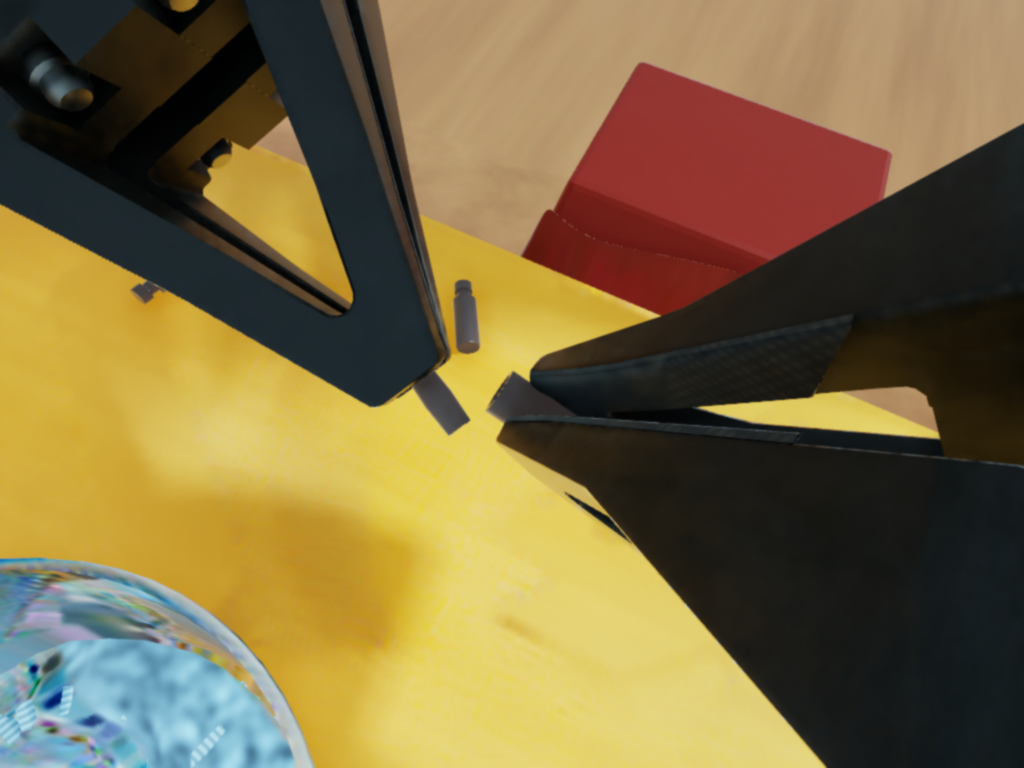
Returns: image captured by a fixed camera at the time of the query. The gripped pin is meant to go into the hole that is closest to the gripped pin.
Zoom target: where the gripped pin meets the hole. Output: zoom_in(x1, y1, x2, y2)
zoom_in(360, 330, 560, 530)
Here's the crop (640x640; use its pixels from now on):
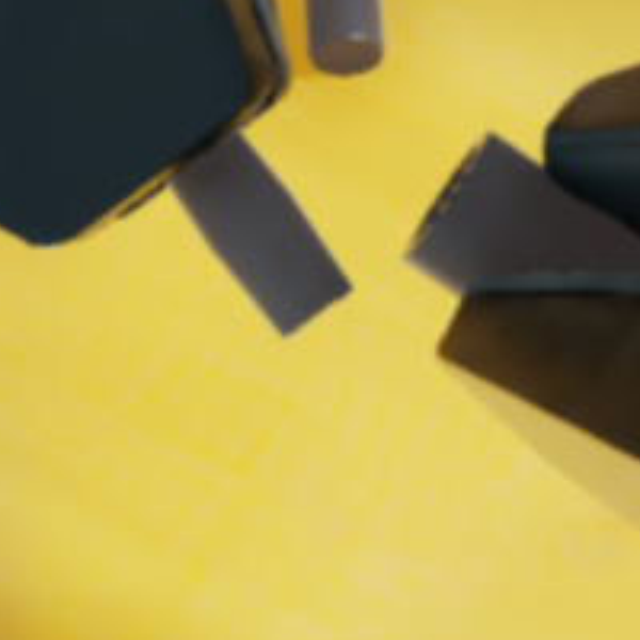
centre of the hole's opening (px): (445, 194)
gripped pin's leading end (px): (319, 314)
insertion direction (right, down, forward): [0.83, 0.56, 0.08]
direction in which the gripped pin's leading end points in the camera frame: [0.60, 0.80, -0.05]
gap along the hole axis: 2.1 mm
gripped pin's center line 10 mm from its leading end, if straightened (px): (159, 207)
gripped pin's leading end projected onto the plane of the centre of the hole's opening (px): (352, 336)
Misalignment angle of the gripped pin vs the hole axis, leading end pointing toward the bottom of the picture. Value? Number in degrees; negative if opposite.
20
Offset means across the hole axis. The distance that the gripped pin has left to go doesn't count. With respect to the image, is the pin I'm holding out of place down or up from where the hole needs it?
down
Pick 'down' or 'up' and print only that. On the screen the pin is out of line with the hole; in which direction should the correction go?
up
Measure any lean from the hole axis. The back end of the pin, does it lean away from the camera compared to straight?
Yes
